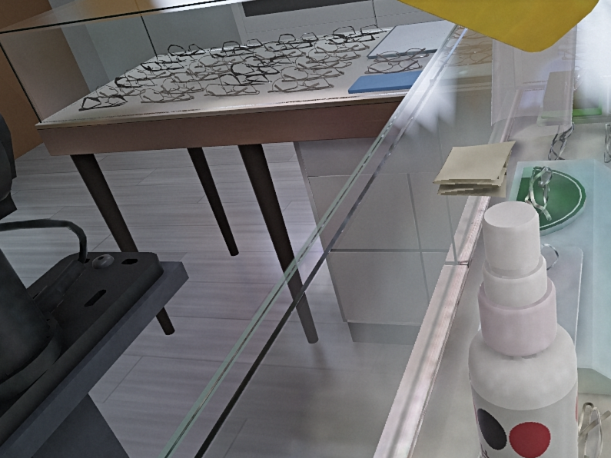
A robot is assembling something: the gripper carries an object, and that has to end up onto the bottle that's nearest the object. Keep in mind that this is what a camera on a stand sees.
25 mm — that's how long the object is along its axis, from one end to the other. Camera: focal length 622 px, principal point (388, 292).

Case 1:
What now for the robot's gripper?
Tilt the object's tail end 5° to the left and 7° nearer to the camera, pivoting on its leading end. Move the object 5.5 mm to the left and 2.3 mm nearer to the camera. Then guide it straight on.
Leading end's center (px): (530, 125)
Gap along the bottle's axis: 19.2 mm
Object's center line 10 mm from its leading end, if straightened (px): (528, 78)
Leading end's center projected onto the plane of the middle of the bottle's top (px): (534, 206)
